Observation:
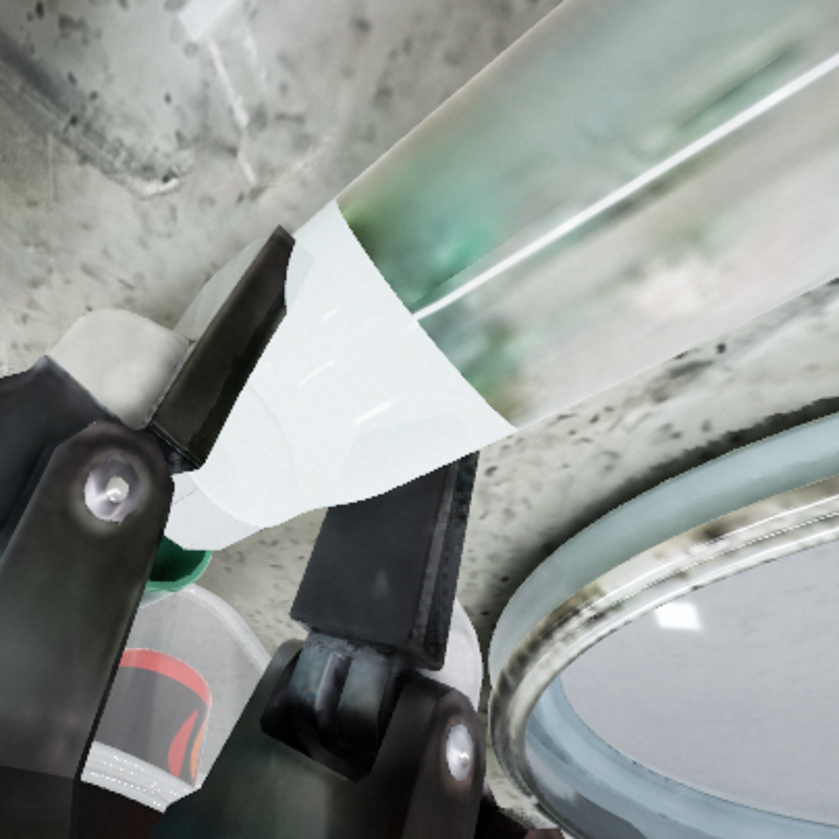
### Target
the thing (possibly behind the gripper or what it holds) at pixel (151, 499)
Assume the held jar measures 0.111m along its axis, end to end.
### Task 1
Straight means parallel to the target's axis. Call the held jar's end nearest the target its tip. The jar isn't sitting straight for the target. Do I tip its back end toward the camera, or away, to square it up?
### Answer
Away

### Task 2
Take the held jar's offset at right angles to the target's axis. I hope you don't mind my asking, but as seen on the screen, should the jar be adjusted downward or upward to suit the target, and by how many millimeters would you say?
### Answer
Downward, 2 mm

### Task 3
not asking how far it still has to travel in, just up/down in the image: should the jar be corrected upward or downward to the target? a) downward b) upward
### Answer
a

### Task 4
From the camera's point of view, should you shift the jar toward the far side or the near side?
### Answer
The far side
